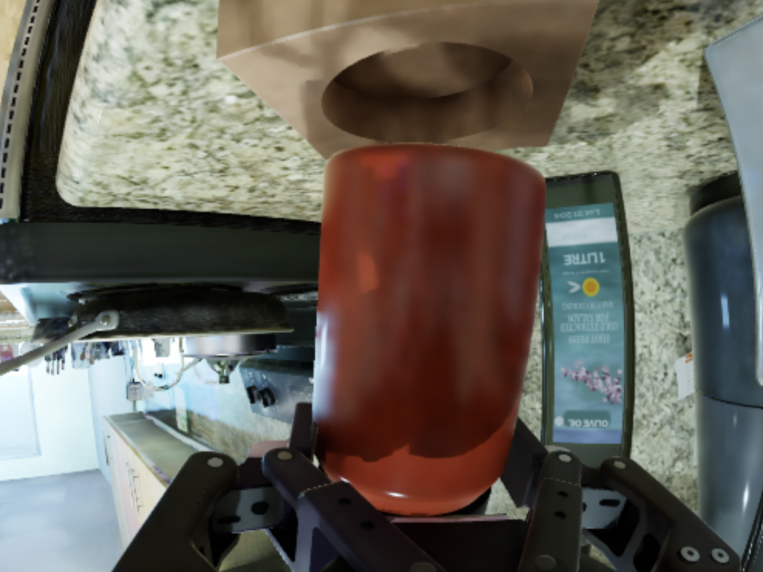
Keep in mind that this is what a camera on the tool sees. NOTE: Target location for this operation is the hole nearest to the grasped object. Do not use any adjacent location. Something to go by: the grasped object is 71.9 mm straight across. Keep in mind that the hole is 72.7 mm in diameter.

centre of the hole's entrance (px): [428, 102]
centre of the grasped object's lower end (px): [435, 163]
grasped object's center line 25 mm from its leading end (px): [431, 239]
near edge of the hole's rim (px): [418, 43]
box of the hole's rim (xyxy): [321, 42, 532, 142]
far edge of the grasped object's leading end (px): [439, 177]
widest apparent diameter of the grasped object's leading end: 212 px
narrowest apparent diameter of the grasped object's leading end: 36 px
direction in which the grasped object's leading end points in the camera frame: [0.04, -0.97, -0.23]
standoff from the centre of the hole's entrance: 0.0234 m
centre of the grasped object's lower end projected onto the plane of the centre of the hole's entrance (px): [426, 100]
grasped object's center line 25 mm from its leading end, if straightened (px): [443, 238]
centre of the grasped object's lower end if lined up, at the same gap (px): [436, 164]
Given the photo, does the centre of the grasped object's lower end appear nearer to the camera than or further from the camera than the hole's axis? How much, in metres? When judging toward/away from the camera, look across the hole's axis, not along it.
nearer, 0.0015 m
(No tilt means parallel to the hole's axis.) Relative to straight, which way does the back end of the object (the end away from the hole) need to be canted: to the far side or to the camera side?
Camera side
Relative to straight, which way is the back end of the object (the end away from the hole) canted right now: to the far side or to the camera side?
Far side
